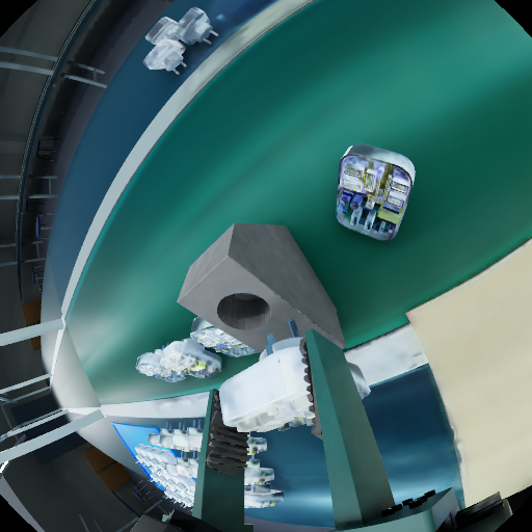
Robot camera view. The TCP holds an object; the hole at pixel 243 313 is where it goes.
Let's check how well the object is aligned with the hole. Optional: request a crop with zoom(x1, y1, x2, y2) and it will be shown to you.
zoom(170, 220, 390, 440)
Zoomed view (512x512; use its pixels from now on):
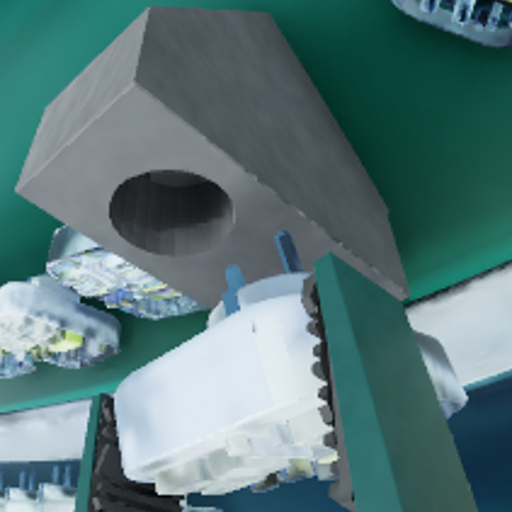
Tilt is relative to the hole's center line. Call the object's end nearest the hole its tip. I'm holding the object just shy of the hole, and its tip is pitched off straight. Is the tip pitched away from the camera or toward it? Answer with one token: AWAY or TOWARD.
TOWARD
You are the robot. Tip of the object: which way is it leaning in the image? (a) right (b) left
b
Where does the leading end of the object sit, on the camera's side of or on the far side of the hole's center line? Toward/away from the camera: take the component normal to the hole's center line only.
camera's side
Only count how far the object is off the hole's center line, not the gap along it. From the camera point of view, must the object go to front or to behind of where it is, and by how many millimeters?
To behind, 5.7 mm
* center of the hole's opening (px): (171, 216)
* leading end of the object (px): (255, 250)
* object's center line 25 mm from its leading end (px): (279, 326)
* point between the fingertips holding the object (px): (232, 364)
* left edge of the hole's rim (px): (108, 215)
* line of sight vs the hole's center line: 47°
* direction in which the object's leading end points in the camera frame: [-0.21, -0.65, 0.73]
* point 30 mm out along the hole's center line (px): (166, 294)
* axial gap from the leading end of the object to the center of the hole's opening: 18.5 mm
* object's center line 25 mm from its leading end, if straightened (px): (261, 324)
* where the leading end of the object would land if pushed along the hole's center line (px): (252, 204)
